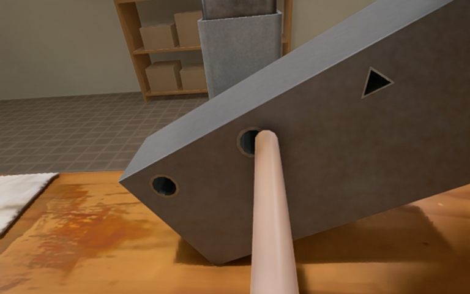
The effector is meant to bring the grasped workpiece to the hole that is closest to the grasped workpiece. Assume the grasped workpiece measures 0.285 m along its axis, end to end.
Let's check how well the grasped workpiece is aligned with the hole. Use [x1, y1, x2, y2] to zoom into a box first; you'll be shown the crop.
[200, 90, 320, 210]
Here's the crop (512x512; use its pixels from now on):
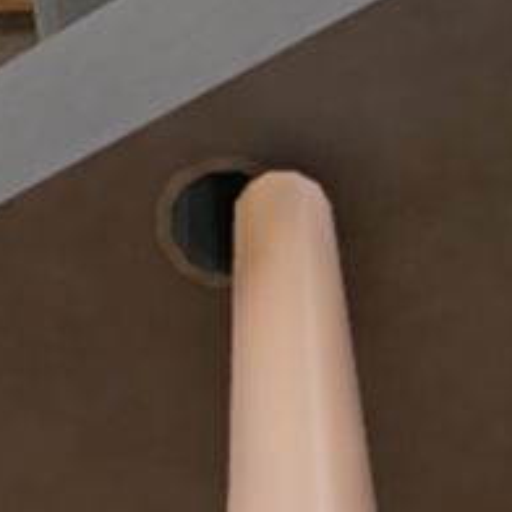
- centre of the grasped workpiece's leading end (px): [282, 214]
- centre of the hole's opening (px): [227, 225]
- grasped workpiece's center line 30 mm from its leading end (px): [293, 432]
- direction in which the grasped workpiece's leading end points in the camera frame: [0.09, -0.49, 0.87]
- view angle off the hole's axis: 33°
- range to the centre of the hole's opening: 9.5 cm
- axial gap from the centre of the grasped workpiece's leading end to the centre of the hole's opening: 2.7 mm
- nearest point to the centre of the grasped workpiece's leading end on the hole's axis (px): [228, 241]
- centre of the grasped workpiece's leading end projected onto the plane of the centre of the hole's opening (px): [280, 198]
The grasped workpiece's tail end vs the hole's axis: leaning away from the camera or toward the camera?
toward
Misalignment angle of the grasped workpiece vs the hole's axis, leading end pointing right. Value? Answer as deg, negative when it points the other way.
3
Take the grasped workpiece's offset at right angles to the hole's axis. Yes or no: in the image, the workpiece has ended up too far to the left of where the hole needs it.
No
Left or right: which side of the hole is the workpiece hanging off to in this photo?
right
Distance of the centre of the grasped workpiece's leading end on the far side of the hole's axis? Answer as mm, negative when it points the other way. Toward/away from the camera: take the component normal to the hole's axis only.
-2.3
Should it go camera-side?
No.
